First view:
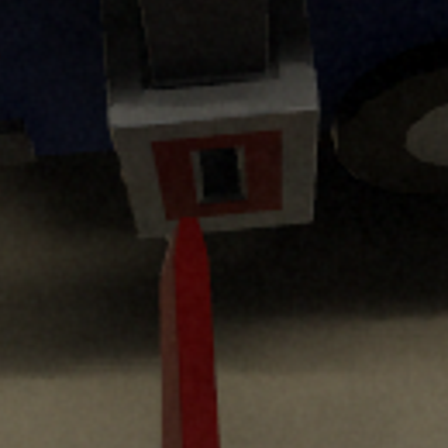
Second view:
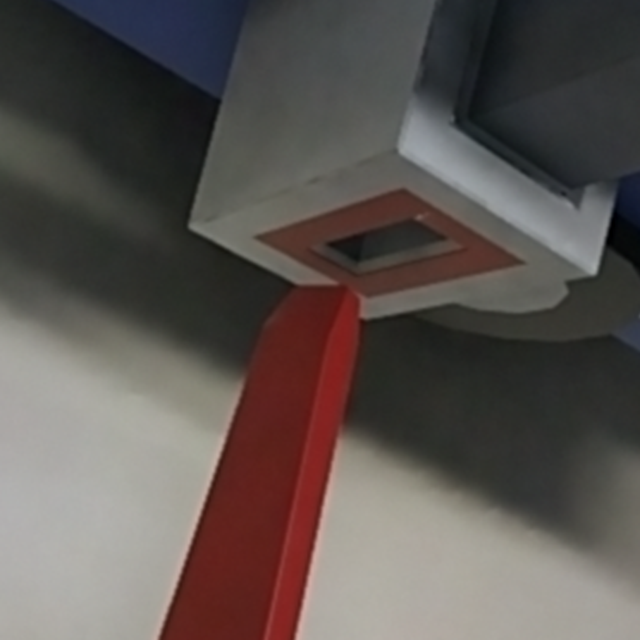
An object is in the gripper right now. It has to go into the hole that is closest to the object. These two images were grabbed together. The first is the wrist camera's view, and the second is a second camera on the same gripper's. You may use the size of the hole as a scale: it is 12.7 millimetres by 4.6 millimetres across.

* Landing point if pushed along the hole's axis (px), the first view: (179, 179)
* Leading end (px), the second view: (327, 290)
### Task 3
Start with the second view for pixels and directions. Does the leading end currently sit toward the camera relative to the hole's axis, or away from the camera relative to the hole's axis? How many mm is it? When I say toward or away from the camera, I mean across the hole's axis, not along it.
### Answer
Toward, 2.7 mm
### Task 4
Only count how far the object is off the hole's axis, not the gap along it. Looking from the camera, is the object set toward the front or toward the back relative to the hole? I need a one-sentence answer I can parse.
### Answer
It is set toward the front.
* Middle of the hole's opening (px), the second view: (384, 248)
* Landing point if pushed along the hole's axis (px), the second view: (345, 224)
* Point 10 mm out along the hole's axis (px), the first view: (227, 258)
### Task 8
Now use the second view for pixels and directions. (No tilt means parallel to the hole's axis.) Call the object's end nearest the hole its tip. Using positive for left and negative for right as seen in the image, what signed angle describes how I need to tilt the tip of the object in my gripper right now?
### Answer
3°
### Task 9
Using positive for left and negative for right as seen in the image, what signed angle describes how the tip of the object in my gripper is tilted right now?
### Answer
-3°
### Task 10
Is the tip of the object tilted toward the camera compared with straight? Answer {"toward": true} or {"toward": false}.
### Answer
{"toward": false}
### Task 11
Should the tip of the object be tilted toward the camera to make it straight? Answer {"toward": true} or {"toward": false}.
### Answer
{"toward": true}
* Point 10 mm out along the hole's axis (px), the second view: (353, 359)
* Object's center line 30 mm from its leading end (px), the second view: (213, 631)
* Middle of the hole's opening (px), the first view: (220, 176)
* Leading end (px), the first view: (183, 226)
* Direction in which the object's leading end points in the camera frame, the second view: [0.31, -0.95, 0.08]
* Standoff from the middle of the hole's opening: 5.8 mm
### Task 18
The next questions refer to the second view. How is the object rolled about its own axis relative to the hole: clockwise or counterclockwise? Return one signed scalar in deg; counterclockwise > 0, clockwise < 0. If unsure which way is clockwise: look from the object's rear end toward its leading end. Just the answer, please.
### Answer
-16
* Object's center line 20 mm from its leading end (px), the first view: (186, 398)
